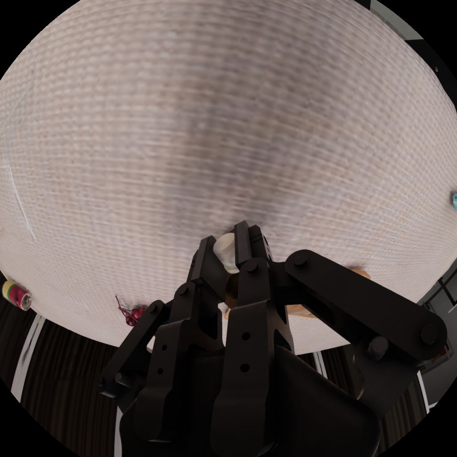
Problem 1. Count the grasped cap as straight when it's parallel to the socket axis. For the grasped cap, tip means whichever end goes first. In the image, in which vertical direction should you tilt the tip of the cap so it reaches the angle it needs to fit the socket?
Up
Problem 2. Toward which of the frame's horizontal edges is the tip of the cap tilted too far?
Toward the bottom edge
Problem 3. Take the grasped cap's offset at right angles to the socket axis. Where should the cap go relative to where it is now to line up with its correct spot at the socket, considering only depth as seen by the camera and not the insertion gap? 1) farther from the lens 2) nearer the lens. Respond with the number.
1
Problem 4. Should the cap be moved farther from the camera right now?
Yes
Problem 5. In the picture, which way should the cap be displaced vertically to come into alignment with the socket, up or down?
Down
